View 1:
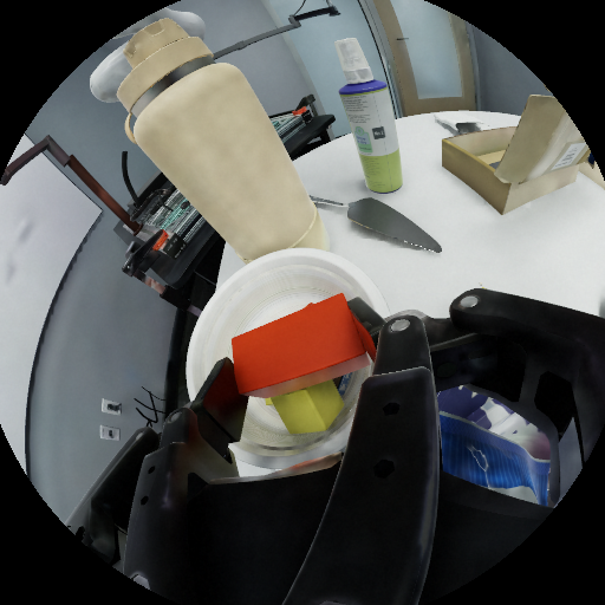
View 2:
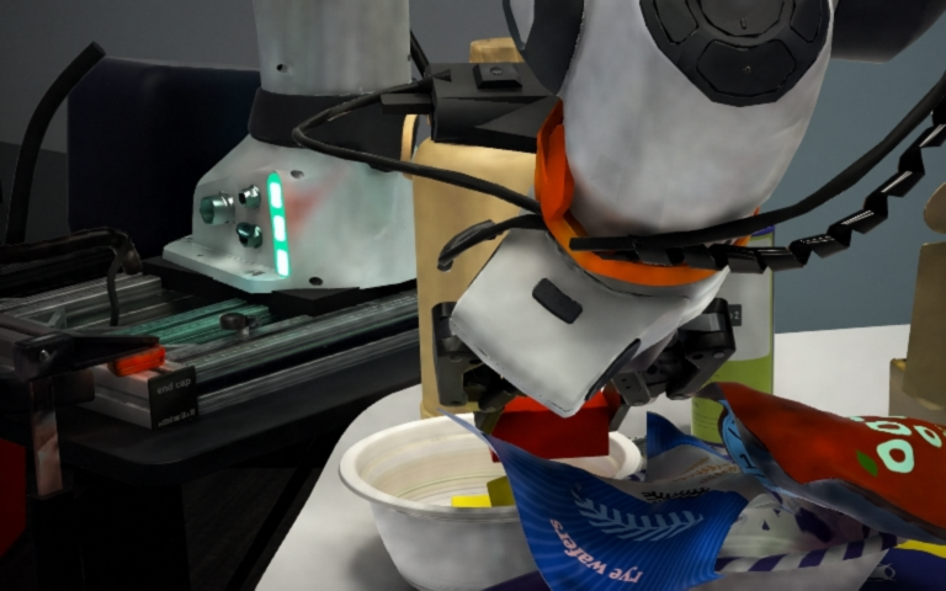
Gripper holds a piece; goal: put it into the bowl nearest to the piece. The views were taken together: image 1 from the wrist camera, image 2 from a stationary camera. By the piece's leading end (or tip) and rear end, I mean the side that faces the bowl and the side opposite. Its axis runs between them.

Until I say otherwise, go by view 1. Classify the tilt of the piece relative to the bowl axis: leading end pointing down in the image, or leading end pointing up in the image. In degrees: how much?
0°
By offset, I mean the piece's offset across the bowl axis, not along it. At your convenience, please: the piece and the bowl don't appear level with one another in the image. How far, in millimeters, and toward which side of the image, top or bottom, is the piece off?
Toward the bottom, 14.9 mm
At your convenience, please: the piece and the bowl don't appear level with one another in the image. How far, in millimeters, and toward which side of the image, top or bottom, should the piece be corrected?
Toward the top, 14.9 mm
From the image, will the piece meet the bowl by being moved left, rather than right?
Yes
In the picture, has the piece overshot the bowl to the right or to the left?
It has overshot to the right.
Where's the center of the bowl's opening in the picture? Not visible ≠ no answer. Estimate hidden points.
(267, 344)
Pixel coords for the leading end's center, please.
(309, 358)
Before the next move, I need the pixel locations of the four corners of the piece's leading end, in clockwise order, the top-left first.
(258, 351), (353, 314), (371, 365), (266, 399)
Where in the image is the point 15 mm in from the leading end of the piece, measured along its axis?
(298, 351)
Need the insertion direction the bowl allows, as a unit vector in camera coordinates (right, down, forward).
[0.37, 0.45, 0.81]
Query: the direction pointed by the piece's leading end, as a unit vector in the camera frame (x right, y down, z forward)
[0.36, 0.44, 0.82]
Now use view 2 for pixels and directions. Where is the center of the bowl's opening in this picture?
(490, 458)
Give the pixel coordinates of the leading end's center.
(547, 450)
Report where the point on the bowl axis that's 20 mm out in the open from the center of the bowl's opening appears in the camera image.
(488, 421)
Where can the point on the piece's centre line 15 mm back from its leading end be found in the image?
(547, 422)
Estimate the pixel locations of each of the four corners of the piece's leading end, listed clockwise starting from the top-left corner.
(487, 444), (600, 437), (609, 456), (492, 463)
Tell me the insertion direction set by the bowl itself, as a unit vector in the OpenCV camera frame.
[0.04, 0.97, 0.25]
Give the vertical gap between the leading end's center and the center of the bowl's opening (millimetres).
10.2
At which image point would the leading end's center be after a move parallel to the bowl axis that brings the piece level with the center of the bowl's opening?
(548, 469)
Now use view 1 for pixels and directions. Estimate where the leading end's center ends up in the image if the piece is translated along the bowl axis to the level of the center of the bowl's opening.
(315, 362)
